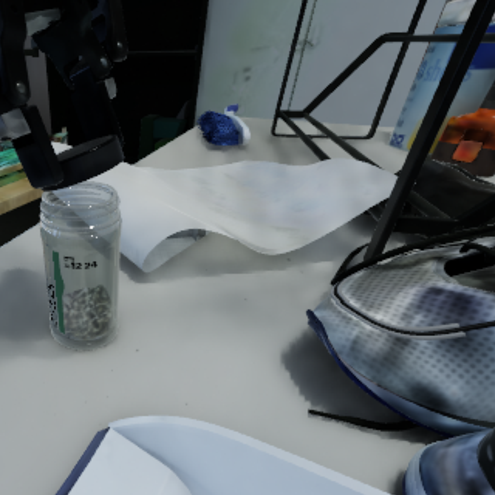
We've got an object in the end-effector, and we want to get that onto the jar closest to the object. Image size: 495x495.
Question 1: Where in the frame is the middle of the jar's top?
[79, 192]
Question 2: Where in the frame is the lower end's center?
[82, 173]
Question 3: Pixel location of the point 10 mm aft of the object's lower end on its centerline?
[76, 156]
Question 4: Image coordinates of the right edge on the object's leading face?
[124, 157]
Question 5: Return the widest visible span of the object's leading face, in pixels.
89 px
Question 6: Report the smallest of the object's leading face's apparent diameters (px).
14 px
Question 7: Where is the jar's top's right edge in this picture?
[117, 191]
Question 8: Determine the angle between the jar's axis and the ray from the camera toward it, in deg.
69 degrees
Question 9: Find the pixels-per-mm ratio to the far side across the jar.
0.6
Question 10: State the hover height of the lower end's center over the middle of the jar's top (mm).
9 mm
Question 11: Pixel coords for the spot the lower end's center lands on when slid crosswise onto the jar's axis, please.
[78, 177]
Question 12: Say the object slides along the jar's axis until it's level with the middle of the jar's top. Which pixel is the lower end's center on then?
[82, 188]
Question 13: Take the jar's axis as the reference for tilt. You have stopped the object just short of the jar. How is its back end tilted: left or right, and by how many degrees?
Left, 19°
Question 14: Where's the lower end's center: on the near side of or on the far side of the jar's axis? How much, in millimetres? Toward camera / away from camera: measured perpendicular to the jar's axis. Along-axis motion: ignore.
Hard to tell from this view: probably between 1 mm to the near side and 9 mm to the far side. I'd look again from closer, or from another side.
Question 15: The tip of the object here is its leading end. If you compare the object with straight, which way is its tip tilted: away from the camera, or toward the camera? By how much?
Toward the camera, 8 degrees
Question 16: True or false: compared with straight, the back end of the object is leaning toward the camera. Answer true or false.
false
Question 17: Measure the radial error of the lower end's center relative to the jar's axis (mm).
7 mm
